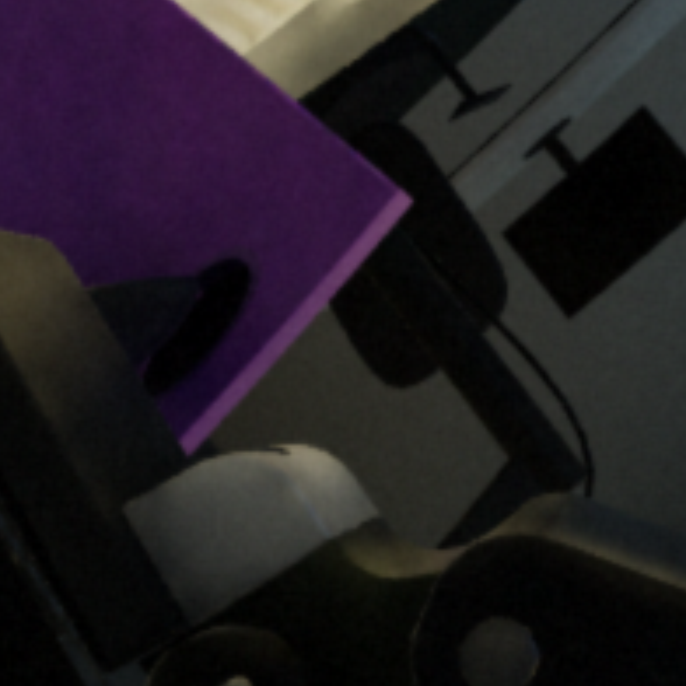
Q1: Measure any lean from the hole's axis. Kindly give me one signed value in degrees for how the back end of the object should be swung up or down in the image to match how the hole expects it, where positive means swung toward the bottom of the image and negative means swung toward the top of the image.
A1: -4°

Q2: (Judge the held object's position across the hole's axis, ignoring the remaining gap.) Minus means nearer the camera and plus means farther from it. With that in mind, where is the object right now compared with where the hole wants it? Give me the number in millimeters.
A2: +1.9 mm

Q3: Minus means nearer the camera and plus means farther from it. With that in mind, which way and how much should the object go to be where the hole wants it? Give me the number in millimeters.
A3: -1.9 mm

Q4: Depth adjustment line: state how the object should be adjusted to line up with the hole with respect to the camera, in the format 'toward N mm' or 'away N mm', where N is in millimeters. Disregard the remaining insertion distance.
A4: toward 1.9 mm
